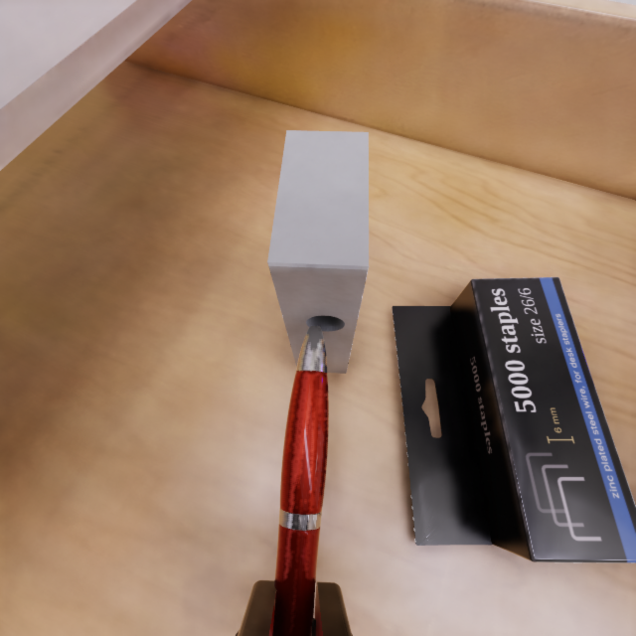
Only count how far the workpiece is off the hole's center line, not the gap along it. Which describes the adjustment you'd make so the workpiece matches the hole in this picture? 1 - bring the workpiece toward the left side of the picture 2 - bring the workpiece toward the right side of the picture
2
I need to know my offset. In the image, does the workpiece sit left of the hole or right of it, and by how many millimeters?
Left of it, 3.3 mm
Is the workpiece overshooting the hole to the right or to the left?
left
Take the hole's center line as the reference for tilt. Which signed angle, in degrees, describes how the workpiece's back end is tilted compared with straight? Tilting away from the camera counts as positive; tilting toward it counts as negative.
+7.1°
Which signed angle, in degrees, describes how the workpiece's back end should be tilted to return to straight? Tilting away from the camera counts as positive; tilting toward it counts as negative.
-7.1°
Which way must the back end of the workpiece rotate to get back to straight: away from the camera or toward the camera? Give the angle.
Toward the camera, 7.1°
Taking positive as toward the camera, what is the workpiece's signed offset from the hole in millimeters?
+3.4 mm
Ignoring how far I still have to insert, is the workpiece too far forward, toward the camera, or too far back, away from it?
It's too far forward.
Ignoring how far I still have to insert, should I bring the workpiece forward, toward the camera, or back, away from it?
I should bring it back.
